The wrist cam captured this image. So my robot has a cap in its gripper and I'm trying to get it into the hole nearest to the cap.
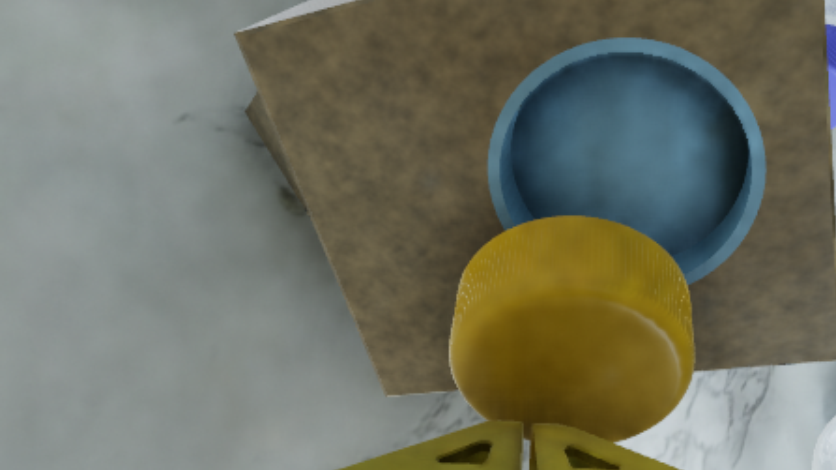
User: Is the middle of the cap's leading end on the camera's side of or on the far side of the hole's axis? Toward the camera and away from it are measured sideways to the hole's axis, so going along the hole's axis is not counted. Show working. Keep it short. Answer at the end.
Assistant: Leading end at [571, 309], hole at [621, 180]
Gap along the axis ≈ 10.1 mm
Pushed straight in, it lands at [581, 272]
Its miss has a component of 98.4 px away from the camera
Scale that way ≈ 6.61 px/mm
Offset = 98.4 / 6.61 = 14.9 mm
Final answer: far side
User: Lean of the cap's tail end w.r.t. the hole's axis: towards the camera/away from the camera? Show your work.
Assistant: Leading end at [571, 309]
10 mm back along its center line: [569, 364]
If it were straight, that would be at [560, 353]
The difference has a component of 9.8 px away from the camera
At about 6.63 px/mm, that's 9.8 / 6.63 = 1.5 mm
Its tail end leans asin(1.5 / 10) = 9° that way, so its leading end points towards the camera
Final answer: away
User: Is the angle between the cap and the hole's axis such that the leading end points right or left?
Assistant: left
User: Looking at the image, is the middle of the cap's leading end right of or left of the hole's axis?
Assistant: left
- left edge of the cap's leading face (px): [457, 292]
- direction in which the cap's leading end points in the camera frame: [0.09, -0.67, 0.74]
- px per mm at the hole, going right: 7.7
